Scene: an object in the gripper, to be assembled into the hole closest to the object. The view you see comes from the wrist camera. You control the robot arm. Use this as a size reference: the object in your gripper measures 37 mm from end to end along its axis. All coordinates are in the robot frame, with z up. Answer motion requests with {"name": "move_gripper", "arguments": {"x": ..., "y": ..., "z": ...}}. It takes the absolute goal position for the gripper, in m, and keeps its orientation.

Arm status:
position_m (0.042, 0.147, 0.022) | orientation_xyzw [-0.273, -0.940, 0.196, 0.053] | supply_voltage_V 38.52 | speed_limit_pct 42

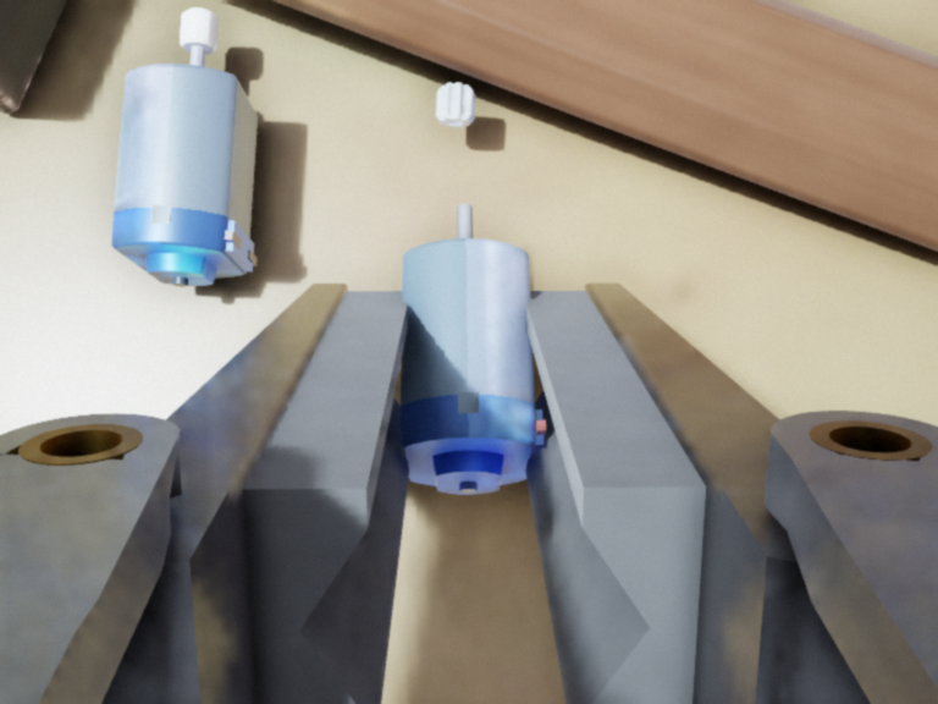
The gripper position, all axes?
(0.042, 0.147, 0.022)
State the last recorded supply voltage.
38.52 V
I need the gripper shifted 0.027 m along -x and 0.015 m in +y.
{"name": "move_gripper", "arguments": {"x": 0.015, "y": 0.162, "z": 0.022}}
